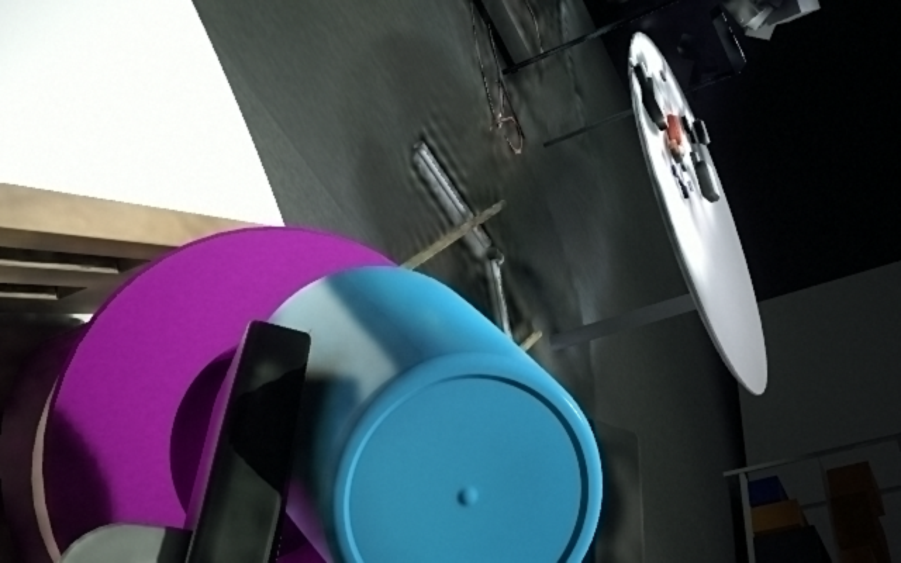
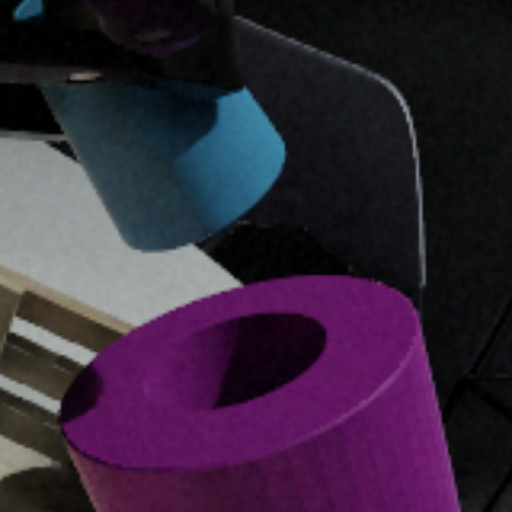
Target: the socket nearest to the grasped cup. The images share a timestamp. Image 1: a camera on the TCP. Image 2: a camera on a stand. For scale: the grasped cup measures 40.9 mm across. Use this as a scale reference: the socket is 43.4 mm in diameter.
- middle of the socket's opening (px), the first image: [290, 449]
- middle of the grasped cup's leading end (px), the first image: [374, 399]
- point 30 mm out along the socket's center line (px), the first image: [338, 438]
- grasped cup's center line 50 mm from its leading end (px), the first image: [460, 489]
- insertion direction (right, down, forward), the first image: [-0.40, 0.20, 0.90]
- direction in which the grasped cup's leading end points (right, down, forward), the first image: [-0.25, -0.08, 0.96]
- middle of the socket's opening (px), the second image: [233, 357]
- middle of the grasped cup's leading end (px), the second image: [201, 188]
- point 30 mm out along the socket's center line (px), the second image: [195, 238]
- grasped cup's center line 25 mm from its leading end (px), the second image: [143, 96]
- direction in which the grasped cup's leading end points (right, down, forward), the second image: [0.45, 0.77, 0.44]
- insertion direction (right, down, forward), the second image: [0.28, 0.93, 0.22]
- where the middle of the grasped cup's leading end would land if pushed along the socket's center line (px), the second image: [250, 344]
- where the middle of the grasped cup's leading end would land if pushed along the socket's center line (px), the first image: [305, 420]

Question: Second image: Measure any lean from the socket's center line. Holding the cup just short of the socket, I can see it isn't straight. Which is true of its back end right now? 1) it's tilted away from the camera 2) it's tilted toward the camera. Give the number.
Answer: 2

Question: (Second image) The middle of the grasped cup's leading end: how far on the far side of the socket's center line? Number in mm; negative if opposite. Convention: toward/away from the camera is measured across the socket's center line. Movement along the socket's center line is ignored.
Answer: 4

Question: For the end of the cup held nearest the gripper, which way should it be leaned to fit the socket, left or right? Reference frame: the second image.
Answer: right
